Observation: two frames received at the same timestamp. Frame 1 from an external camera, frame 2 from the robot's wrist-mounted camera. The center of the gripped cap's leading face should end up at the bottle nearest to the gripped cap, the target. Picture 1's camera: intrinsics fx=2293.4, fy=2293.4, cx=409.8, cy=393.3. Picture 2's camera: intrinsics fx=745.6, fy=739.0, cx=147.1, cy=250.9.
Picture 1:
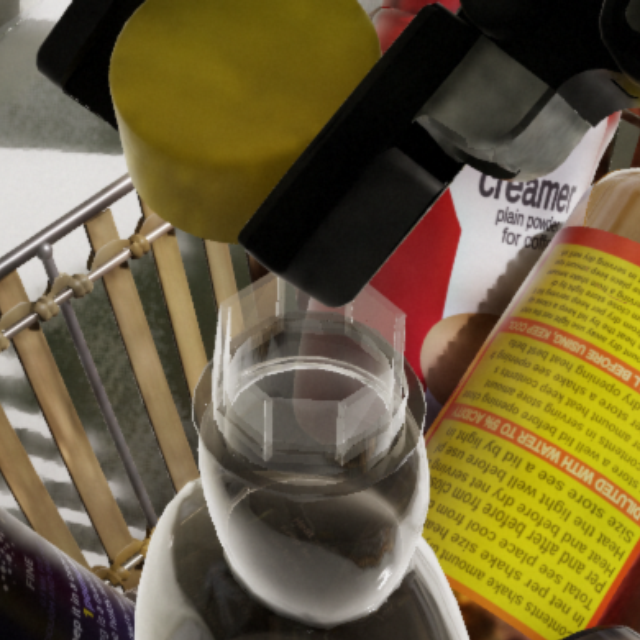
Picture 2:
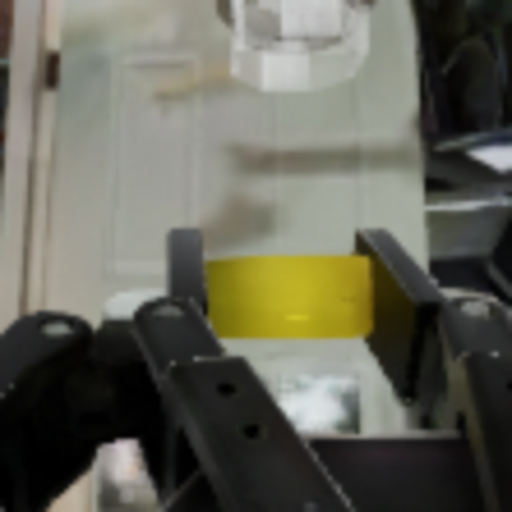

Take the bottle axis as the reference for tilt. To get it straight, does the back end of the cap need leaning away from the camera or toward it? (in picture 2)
Toward the camera

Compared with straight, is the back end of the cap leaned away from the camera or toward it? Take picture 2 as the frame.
Away from the camera

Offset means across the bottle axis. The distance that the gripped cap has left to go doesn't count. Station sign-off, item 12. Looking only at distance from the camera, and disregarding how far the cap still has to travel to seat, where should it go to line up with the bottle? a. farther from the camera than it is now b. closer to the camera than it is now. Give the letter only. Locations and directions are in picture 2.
b

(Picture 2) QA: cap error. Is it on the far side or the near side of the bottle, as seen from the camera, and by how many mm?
Far side, 7.8 mm

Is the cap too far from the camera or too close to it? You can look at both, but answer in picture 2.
Too far from the camera, by 7.8 mm.

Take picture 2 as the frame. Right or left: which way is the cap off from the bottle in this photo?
It's off to the left.

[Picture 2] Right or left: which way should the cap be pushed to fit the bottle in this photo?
It should be pushed to the right.

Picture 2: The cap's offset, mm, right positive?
-3.2 mm
